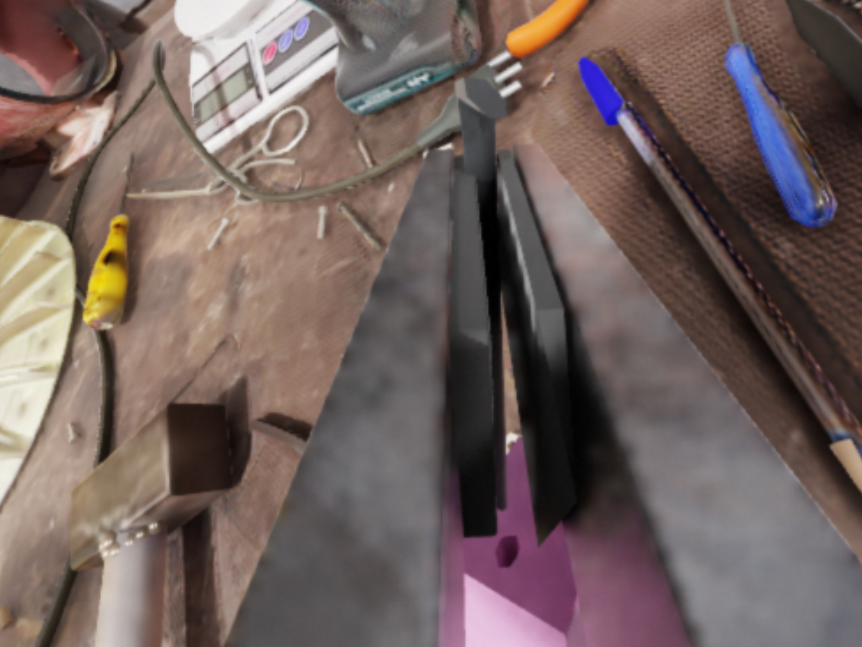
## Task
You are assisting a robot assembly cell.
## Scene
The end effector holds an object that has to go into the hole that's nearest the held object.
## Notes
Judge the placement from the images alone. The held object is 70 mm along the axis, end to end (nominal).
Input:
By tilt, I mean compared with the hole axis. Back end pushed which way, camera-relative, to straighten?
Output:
Away from the camera.
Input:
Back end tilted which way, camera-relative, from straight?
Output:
Toward the camera.
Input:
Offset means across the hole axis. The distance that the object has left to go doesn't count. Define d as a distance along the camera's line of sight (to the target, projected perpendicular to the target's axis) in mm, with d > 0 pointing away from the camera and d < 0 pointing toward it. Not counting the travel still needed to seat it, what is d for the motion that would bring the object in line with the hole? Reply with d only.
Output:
1.6
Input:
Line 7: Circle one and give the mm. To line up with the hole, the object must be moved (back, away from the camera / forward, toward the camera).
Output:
Back, away from the camera, 1.6 mm
